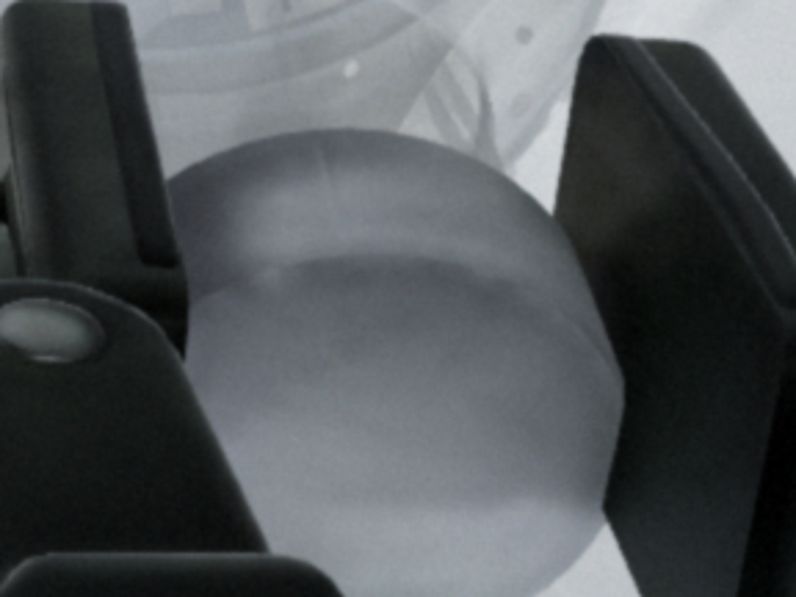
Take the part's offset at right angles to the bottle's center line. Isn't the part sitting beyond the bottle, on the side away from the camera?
Yes

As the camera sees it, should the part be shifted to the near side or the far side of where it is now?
the near side
